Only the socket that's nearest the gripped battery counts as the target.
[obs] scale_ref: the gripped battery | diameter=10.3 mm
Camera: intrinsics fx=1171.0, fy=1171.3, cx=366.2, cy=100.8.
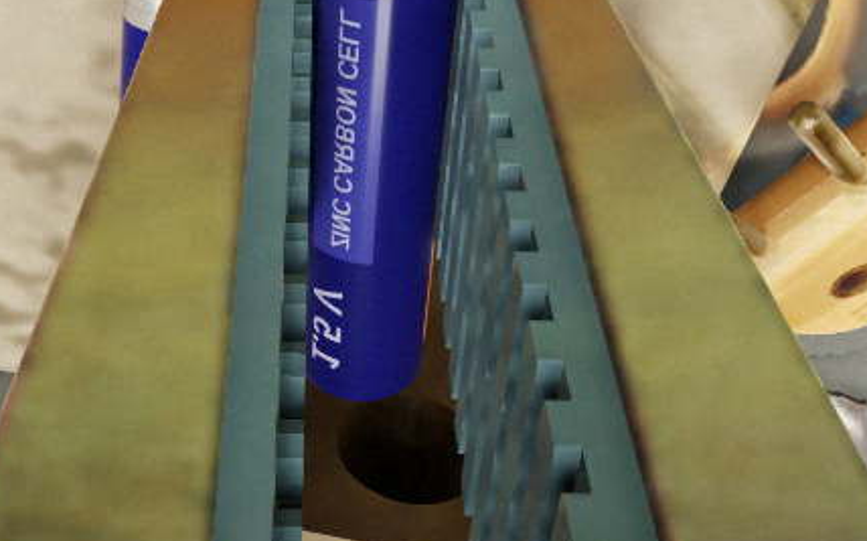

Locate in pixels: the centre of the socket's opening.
[410, 446]
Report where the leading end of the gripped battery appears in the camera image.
[360, 357]
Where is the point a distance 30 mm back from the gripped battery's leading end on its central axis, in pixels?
[379, 49]
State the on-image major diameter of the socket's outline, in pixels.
150 px
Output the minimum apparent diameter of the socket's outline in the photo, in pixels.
106 px
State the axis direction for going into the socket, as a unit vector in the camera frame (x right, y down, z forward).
[-0.14, 0.87, 0.47]
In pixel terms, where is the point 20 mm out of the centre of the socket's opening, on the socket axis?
[452, 252]
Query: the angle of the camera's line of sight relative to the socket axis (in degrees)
47°
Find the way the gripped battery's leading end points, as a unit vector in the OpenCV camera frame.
[-0.05, 0.83, 0.56]
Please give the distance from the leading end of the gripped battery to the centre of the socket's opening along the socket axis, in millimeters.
6.9 mm
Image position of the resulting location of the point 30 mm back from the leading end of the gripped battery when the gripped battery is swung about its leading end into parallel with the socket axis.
[419, 31]
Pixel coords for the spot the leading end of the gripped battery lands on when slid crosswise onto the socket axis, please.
[423, 383]
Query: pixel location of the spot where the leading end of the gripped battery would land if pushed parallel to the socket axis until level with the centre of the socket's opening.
[349, 419]
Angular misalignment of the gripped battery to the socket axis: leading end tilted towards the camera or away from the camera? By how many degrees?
Away, 7°
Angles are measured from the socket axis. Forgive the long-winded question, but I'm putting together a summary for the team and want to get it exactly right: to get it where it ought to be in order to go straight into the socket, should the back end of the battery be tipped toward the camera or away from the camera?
Away
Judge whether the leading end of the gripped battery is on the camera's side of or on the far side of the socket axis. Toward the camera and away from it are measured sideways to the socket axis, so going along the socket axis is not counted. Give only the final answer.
Far side
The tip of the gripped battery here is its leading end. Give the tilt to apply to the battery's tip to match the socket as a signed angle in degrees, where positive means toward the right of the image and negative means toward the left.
-4°
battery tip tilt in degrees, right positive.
4
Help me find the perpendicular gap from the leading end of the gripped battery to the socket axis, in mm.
5.7 mm
